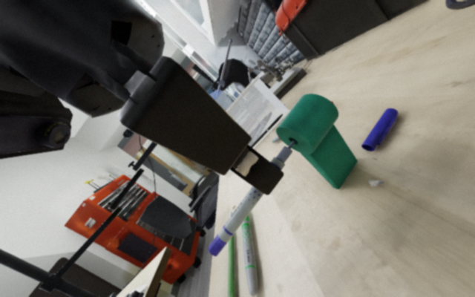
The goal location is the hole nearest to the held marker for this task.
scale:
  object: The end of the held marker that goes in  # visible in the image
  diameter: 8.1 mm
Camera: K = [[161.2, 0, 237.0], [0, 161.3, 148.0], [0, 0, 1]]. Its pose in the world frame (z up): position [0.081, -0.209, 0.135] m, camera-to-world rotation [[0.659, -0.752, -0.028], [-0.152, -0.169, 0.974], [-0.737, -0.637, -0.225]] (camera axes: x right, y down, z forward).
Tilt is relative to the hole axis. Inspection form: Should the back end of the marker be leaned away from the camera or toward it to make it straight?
The back end should be leaned 7.6° toward the camera.
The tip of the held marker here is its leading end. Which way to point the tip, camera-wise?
Away from the camera.
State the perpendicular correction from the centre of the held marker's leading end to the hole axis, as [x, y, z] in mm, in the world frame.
[-0.3, 1.5, -0.2]
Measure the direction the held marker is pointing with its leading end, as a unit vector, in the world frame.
[1.00, 0.06, 0.07]
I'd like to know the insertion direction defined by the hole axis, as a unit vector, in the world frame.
[0.99, 0.17, 0.00]
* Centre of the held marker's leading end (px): [294, 140]
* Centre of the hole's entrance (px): [293, 141]
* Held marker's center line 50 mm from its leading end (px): [258, 189]
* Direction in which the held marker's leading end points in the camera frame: [0.60, -0.80, 0.01]
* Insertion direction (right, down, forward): [0.62, -0.77, 0.14]
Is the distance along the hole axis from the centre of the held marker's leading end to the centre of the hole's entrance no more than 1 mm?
Yes
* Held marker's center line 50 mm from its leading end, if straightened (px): [258, 189]
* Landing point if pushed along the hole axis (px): [294, 140]
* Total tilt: 7.6°
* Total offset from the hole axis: 0.0015 m
